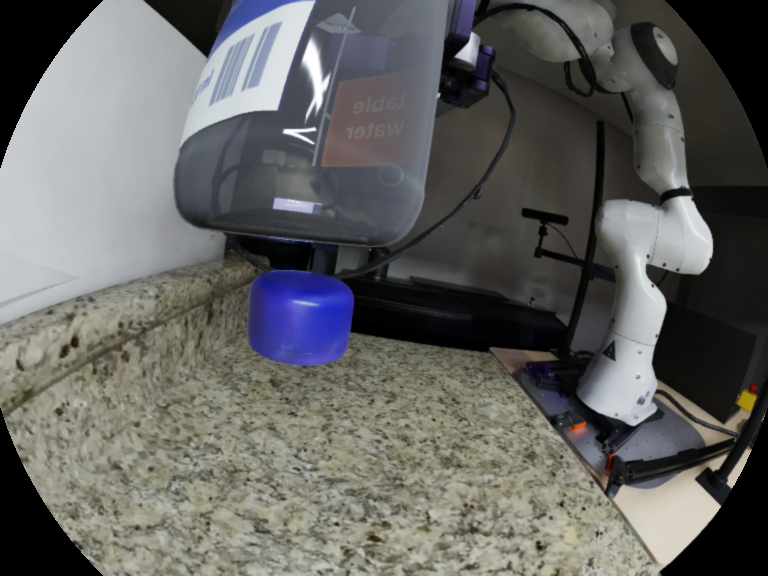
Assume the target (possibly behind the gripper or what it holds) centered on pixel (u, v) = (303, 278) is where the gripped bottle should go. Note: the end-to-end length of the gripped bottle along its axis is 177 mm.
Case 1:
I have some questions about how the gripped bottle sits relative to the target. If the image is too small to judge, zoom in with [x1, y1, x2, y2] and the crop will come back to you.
[120, 0, 550, 430]
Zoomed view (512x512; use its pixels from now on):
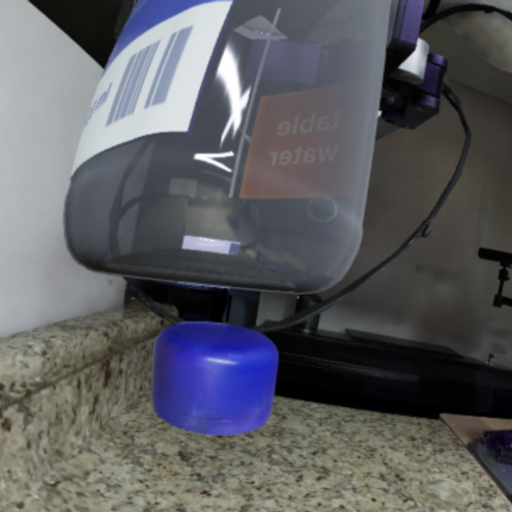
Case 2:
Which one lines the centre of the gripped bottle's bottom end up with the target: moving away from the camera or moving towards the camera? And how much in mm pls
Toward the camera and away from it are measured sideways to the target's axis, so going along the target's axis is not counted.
1.6 mm away
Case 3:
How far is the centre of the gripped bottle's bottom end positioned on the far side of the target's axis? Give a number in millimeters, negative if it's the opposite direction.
-1.6
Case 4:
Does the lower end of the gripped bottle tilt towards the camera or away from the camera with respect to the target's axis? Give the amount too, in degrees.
1 degree towards
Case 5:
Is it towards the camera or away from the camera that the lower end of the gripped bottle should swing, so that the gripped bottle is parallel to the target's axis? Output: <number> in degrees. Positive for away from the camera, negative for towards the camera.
1
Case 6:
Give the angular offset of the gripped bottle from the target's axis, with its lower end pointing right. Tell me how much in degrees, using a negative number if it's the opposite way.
1
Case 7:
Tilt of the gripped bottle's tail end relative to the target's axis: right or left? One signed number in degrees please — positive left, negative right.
1
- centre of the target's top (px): (218, 331)
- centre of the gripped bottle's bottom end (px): (200, 279)
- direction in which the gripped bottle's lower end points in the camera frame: [-0.15, 0.97, 0.19]
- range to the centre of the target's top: 8.0 cm
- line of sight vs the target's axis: 78 degrees
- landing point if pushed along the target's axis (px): (194, 329)
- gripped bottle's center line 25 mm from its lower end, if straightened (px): (220, 172)
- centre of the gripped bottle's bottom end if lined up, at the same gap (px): (225, 282)
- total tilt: 2 degrees
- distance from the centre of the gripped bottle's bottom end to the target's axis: 6.0 mm
